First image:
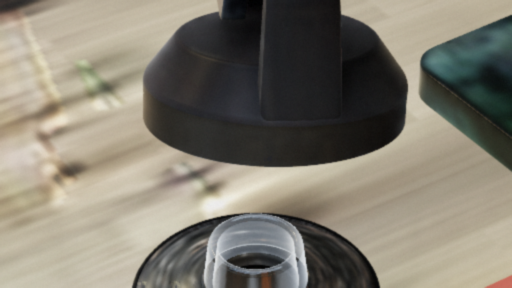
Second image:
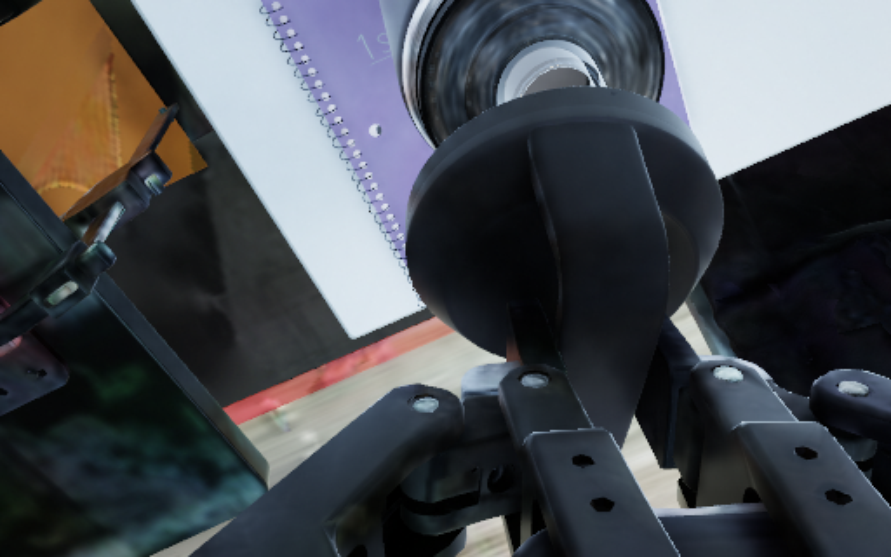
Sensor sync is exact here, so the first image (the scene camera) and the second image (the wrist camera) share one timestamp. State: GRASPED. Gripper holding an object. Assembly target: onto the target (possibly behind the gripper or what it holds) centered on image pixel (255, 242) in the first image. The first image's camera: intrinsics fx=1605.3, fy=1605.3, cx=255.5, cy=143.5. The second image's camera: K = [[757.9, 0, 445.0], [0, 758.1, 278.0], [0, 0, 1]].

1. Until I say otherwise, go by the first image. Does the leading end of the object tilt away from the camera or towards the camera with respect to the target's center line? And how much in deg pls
towards, 15 deg
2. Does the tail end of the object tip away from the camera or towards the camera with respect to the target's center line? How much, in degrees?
away, 15 deg
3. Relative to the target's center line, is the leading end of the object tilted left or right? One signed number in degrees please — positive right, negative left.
-1
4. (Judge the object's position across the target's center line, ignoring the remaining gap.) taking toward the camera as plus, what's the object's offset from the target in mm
-18.1 mm
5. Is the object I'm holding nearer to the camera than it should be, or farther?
It's farther than it should be.
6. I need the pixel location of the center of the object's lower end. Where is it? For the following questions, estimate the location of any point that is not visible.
[274, 116]
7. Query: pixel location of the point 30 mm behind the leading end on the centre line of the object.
[276, 17]
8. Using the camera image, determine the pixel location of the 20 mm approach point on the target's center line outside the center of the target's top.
[254, 189]
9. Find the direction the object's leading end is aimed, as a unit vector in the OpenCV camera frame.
[-0.02, 0.93, 0.38]
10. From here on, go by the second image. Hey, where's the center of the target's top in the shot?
[561, 108]
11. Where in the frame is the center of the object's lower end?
[555, 216]
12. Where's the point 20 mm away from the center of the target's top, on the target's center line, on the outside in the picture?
[580, 133]
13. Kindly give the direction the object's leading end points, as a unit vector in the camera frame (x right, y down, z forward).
[-0.06, -0.72, 0.69]
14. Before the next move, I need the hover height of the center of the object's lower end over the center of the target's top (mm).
32.8 mm
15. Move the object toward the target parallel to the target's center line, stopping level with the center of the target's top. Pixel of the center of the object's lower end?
[528, 166]
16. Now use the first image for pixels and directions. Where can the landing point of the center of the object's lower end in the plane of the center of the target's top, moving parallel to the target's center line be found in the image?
[274, 203]
